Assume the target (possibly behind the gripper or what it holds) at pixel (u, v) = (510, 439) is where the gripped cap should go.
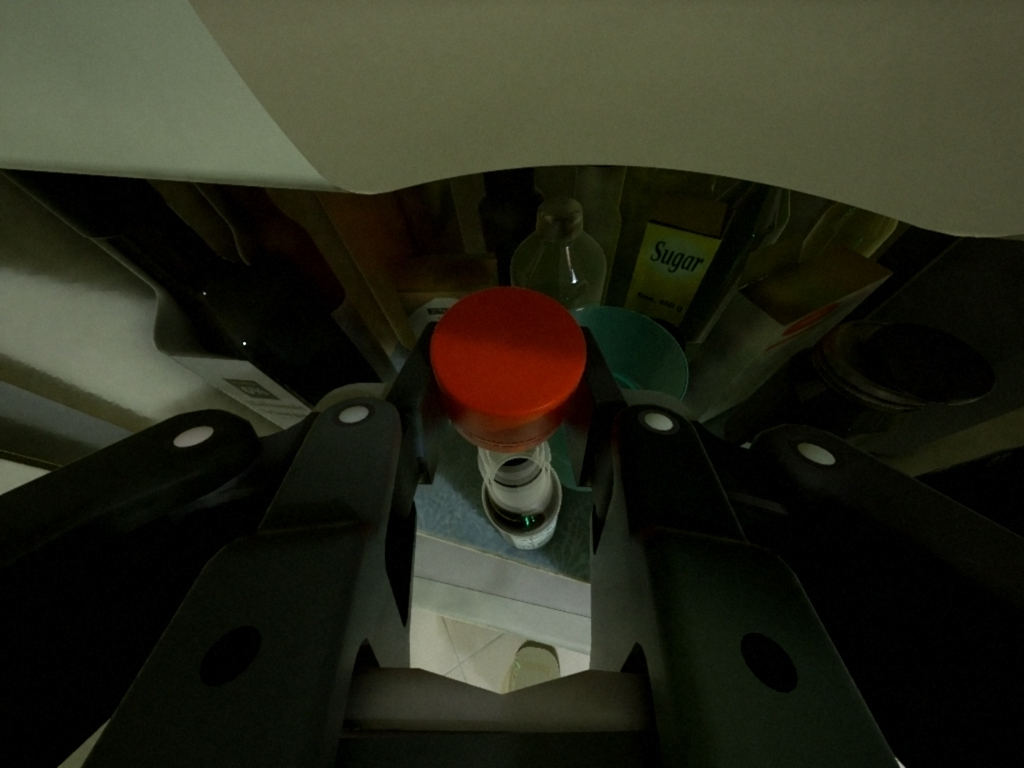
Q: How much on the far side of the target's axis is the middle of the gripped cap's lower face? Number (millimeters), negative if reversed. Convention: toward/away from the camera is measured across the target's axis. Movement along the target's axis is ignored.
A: -7
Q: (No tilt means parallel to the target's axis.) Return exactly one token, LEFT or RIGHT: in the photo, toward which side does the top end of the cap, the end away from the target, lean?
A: RIGHT
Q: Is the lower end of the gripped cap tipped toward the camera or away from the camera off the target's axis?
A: Away
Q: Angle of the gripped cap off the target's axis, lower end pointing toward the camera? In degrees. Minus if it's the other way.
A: -5
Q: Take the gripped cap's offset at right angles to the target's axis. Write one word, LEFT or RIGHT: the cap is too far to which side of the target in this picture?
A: RIGHT
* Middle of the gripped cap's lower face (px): (506, 393)
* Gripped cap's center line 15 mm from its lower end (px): (508, 362)
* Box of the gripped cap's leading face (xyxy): [445, 343, 567, 453]
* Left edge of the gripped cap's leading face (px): (445, 402)
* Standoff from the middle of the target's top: 46 mm
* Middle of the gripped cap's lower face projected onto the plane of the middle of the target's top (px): (518, 456)
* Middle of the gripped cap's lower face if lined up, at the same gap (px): (496, 372)
